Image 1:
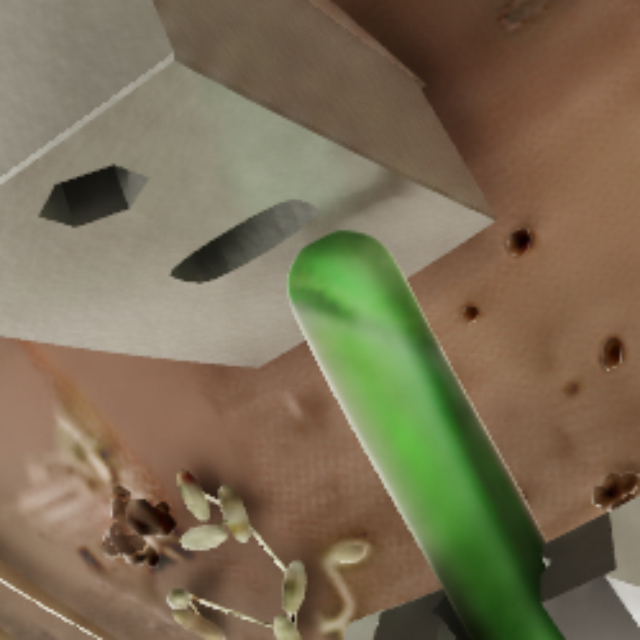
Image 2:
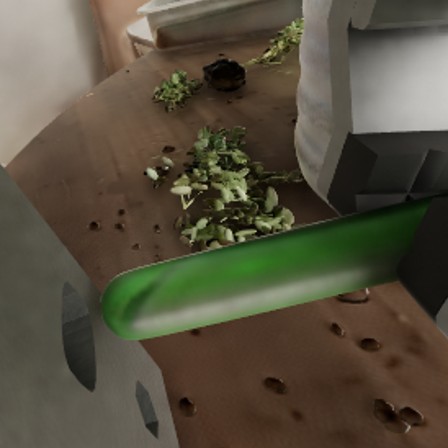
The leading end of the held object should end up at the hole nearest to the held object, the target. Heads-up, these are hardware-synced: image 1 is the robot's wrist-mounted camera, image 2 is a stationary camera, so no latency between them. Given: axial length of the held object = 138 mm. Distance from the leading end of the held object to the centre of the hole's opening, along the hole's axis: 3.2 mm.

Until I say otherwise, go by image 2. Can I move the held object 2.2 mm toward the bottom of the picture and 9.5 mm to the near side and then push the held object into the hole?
No. Swing the held object's tail end 8° toward the top of the picture and 3° to the near side, pivoting on its leading end. Then make that move, and push it straight in.
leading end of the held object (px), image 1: [321, 239]
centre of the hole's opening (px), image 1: [245, 243]
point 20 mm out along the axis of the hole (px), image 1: [307, 375]
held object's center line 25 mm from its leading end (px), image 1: [404, 406]
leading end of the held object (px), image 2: [103, 310]
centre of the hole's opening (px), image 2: [78, 332]
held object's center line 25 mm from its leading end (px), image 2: [227, 282]
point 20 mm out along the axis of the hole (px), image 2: [179, 294]
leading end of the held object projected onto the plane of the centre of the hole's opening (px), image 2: [89, 316]
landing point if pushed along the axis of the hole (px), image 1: [311, 220]
